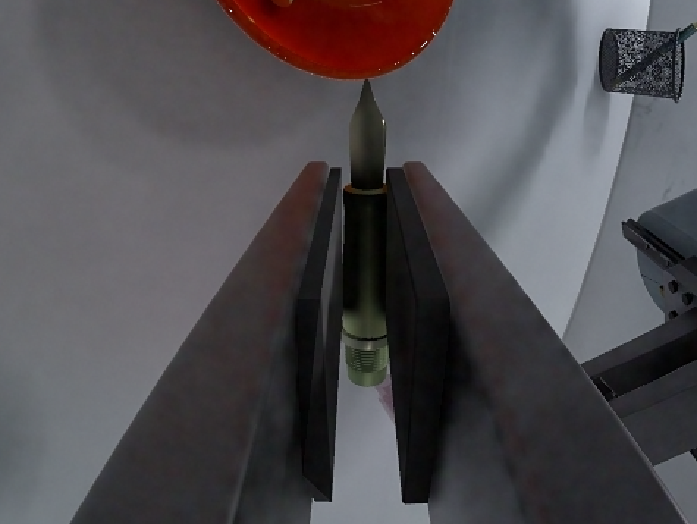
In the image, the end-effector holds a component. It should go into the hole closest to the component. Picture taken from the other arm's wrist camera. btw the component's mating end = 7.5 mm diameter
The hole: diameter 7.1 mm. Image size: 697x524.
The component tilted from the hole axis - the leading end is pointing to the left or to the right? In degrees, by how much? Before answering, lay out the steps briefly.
Leading end at [385, 382]
10 mm back along its center line: [403, 410]
If it were straight, that would be at [384, 415]
The difference has a component of 18.7 px to the right
At about 4.21 px/mm, that's 18.7 / 4.21 = 4.4 mm
Its tail end leans asin(4.4 / 10) = 26° that way, so its leading end points to the left
Answer: Left, 26°
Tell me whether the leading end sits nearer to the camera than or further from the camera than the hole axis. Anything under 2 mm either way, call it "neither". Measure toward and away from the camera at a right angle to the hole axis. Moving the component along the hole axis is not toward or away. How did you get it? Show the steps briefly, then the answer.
Leading end at [385, 382], hole at [367, 375]
Gap along the axis ≈ 5.6 mm
Pushed straight in, it lands at [385, 363]
Its miss has a component of 12.9 px further from the camera
Scale that way ≈ 2.68 px/mm
Offset = 12.9 / 2.68 = 4.8 mm
Answer: Further
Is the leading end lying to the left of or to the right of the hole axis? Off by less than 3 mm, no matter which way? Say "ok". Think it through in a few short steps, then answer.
Leading end at [385, 382], hole at [367, 375]
Gap along the axis ≈ 5.6 mm
Pushed straight in, it lands at [385, 363]
Its miss has a component of 18.6 px to the right
Scale that way ≈ 4.62 px/mm
Offset = 18.6 / 4.62 = 4.0 mm
Answer: Right
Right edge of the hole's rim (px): [384, 376]
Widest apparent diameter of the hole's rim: 34 px
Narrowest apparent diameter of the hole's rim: 20 px
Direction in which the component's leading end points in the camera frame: [-0.44, -0.84, -0.30]
